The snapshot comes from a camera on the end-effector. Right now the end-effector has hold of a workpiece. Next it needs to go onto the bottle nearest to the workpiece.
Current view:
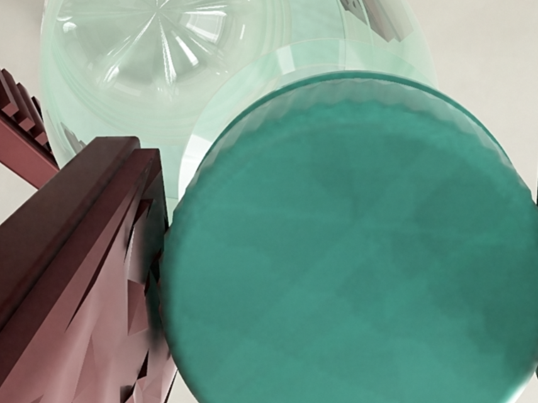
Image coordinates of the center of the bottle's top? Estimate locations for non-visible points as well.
(330, 190)
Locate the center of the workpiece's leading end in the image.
(356, 242)
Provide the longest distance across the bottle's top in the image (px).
297 px
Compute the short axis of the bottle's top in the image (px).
272 px
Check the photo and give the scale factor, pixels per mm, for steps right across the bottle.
8.5
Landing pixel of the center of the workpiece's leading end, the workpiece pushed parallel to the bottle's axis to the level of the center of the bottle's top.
(316, 195)
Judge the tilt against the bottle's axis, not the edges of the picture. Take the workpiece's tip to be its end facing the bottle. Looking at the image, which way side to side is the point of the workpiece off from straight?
Right
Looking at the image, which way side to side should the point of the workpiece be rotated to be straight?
Left
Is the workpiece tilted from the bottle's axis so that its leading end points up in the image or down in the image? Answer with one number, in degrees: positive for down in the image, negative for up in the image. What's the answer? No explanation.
+4
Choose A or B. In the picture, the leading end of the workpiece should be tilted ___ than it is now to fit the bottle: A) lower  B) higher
B
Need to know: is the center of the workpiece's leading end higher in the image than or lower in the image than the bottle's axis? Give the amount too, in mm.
Lower, 0.4 mm
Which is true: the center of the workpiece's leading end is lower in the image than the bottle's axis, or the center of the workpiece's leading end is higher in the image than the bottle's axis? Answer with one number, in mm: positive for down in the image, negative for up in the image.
+0.4
